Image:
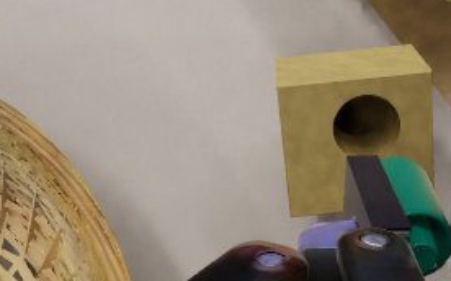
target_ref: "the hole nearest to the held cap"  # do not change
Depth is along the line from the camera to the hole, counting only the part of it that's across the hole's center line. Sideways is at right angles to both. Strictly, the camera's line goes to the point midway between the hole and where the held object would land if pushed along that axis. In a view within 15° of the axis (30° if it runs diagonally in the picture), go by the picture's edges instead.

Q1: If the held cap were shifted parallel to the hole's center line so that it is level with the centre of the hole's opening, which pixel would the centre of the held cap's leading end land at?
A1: (375, 145)
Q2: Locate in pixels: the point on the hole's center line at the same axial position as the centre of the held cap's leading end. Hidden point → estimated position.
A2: (383, 172)
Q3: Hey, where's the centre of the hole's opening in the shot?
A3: (366, 127)
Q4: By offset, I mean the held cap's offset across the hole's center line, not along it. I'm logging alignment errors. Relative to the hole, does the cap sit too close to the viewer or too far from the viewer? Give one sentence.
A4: It sits too far from the viewer.
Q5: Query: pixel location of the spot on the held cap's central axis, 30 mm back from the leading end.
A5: (415, 245)
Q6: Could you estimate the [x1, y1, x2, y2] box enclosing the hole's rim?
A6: [332, 94, 400, 159]
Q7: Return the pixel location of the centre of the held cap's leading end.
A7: (393, 192)
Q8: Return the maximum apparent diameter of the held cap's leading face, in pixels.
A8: 75 px
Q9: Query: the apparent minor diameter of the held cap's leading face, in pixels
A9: 67 px
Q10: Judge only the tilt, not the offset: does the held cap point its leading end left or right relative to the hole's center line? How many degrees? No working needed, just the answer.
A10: left, 1°
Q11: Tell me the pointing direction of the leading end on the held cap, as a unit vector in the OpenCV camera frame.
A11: [-0.04, -0.41, 0.91]
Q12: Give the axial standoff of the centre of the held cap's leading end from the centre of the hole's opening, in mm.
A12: 35 mm
